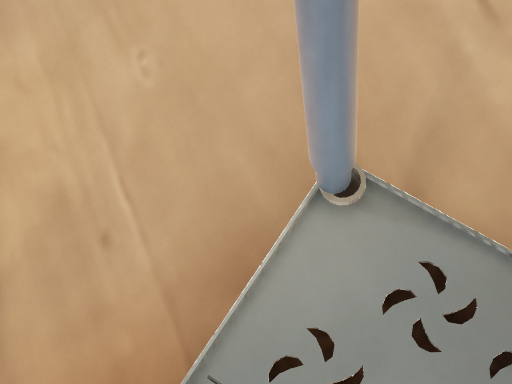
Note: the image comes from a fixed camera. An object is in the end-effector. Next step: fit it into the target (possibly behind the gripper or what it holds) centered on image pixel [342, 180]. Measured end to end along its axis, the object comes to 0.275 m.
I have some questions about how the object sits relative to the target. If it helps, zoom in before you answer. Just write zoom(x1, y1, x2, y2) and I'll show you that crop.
zoom(290, 100, 410, 220)
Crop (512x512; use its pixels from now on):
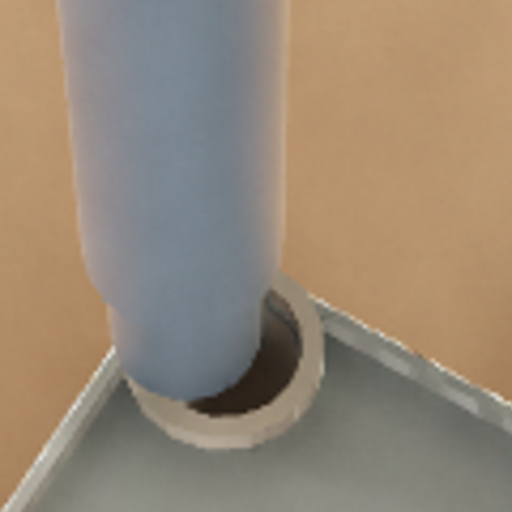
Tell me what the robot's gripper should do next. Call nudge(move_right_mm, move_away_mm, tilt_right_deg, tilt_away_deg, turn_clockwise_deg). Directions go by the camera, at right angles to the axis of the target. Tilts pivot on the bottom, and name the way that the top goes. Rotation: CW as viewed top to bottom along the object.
nudge(3.0, -1.2, -1, 0, 0)
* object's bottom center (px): (185, 330)
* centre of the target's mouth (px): (223, 344)
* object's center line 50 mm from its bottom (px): (174, 52)
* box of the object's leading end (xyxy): [111, 262, 260, 399]
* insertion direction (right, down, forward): [0.11, 0.37, 0.92]
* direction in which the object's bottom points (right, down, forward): [0.10, 0.38, 0.92]
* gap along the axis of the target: 0.5 mm
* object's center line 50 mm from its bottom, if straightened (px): (168, 56)
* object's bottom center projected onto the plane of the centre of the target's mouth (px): (186, 332)
